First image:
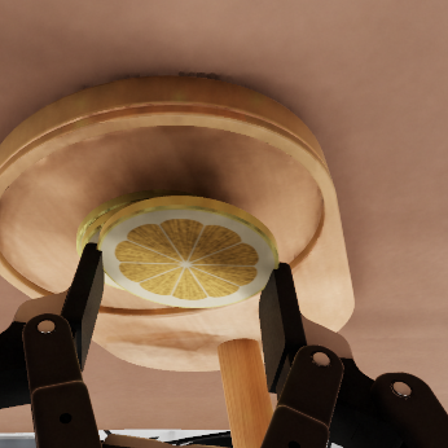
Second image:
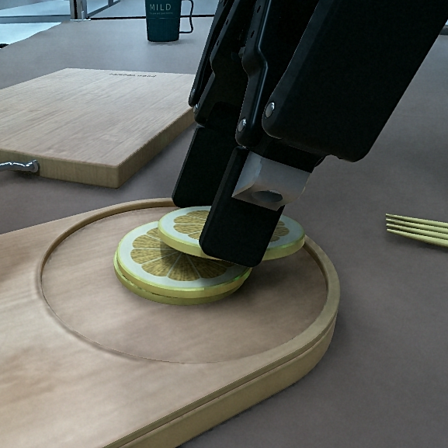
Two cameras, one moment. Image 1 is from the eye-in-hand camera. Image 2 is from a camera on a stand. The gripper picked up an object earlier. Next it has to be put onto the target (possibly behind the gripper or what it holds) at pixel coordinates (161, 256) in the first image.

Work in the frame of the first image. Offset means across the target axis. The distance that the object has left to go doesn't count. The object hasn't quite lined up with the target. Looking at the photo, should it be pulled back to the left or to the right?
It should be pulled back to the left.
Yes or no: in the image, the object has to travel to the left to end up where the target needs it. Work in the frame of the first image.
Yes
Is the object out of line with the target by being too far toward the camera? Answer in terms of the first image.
Yes
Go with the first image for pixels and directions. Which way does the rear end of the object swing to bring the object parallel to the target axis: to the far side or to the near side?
Far side
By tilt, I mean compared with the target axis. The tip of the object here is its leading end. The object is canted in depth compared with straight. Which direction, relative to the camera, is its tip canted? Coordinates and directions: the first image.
Away from the camera
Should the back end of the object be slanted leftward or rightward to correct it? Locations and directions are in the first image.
It should be slanted rightward.
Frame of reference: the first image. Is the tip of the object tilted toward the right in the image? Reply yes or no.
yes
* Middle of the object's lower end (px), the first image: (186, 253)
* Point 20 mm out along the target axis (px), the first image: (165, 305)
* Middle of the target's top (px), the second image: (183, 249)
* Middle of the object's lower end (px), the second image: (228, 234)
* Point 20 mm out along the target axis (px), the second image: (184, 207)
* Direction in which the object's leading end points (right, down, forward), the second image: [0.01, 0.97, 0.26]
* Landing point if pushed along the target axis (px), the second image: (227, 255)
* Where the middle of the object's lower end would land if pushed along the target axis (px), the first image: (184, 228)
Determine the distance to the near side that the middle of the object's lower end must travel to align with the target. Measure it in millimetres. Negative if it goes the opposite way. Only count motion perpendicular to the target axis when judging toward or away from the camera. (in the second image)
-2.6
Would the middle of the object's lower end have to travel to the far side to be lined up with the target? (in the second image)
Yes
